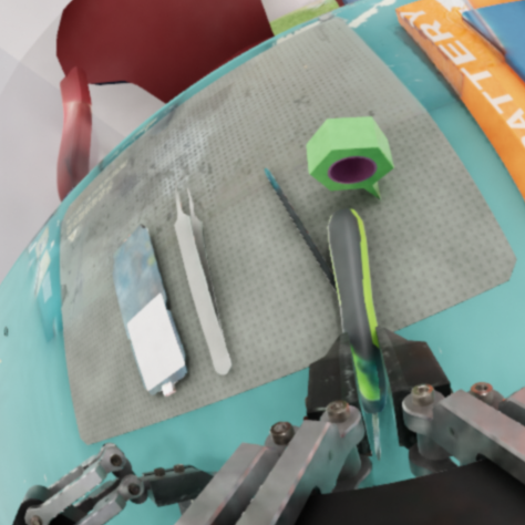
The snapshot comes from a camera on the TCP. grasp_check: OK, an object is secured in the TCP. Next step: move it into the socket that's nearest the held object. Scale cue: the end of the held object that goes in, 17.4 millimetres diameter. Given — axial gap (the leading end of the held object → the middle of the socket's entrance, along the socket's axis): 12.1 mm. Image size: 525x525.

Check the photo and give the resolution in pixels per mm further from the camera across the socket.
1.2
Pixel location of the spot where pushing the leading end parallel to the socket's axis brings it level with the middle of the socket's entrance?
(340, 191)
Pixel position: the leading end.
(343, 212)
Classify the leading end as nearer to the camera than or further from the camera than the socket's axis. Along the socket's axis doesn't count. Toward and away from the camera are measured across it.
further
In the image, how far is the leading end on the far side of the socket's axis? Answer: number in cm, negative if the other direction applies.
1.68
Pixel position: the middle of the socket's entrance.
(352, 170)
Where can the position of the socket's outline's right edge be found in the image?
(374, 167)
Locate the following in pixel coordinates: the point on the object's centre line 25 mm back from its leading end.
(350, 261)
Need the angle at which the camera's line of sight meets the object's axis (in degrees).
64°
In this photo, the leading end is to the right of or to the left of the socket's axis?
left
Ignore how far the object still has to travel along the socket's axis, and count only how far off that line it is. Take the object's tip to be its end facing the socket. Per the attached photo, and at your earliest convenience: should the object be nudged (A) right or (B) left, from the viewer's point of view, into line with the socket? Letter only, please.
A
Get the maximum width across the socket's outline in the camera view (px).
45 px
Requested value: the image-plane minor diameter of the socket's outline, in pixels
24 px
